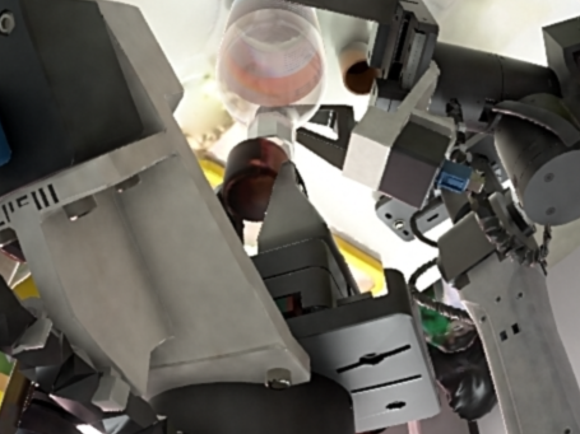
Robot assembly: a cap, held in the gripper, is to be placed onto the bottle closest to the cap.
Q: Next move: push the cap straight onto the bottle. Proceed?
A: Not yet. Tilt the cap's back end 2° farther from the camera, pivoting on its leading end. Move the cap 5 mm right. Then push it straight on.
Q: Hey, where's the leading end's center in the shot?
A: (257,165)
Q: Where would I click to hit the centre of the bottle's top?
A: (270,154)
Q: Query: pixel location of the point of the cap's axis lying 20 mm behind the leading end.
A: (255,193)
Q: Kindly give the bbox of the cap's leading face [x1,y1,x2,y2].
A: [226, 137, 289, 190]
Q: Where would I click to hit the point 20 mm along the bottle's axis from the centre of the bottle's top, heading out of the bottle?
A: (269,182)
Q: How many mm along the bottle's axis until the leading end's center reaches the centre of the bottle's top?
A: 8 mm
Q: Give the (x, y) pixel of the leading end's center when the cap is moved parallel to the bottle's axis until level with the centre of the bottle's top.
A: (258,153)
